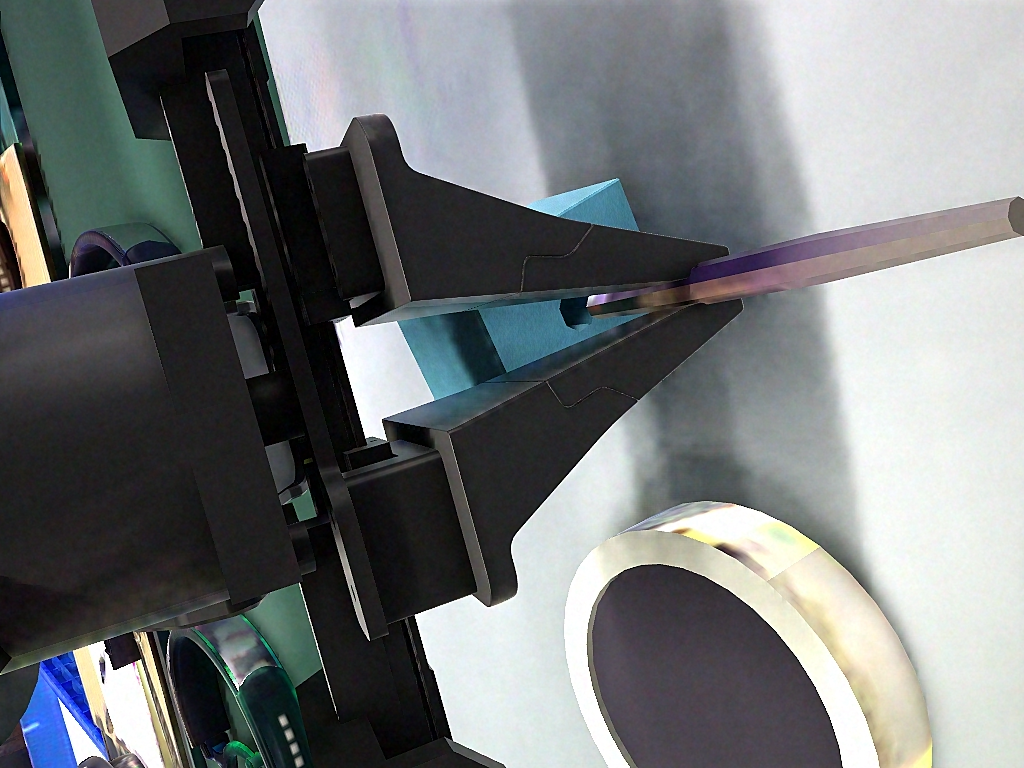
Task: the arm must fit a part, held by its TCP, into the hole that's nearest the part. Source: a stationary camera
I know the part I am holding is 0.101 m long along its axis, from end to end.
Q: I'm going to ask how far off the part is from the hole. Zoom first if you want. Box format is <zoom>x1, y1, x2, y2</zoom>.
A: <zoom>490, 180, 710, 400</zoom>
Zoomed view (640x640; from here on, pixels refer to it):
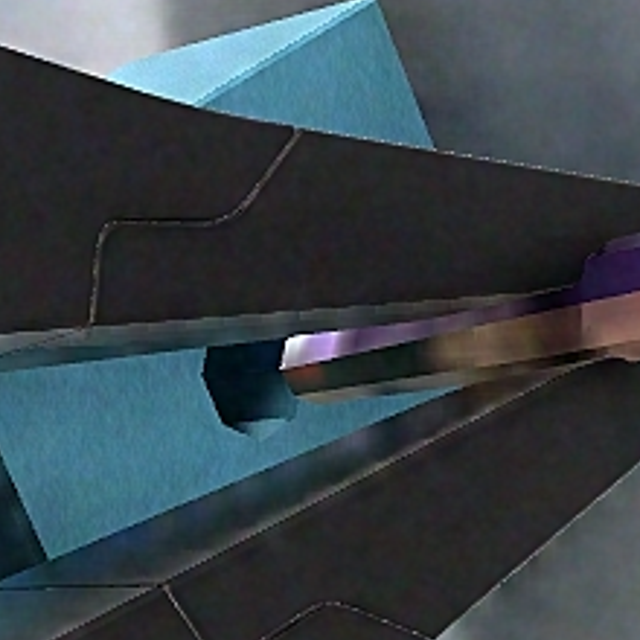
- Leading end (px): (313, 366)
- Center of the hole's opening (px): (254, 370)
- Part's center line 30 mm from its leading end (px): (546, 316)
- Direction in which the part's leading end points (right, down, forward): [-0.44, 0.03, 0.90]
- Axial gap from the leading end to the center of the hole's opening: 7 mm
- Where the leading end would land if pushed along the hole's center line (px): (253, 373)
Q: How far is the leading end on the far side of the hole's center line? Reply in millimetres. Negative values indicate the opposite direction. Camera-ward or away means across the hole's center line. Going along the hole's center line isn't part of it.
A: 0
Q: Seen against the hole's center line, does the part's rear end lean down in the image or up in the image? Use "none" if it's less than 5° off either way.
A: none
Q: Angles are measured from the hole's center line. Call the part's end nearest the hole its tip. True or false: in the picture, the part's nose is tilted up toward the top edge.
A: False
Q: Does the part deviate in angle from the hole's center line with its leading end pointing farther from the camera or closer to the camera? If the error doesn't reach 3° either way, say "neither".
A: Farther
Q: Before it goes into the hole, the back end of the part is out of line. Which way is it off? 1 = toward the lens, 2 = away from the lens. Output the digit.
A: 1
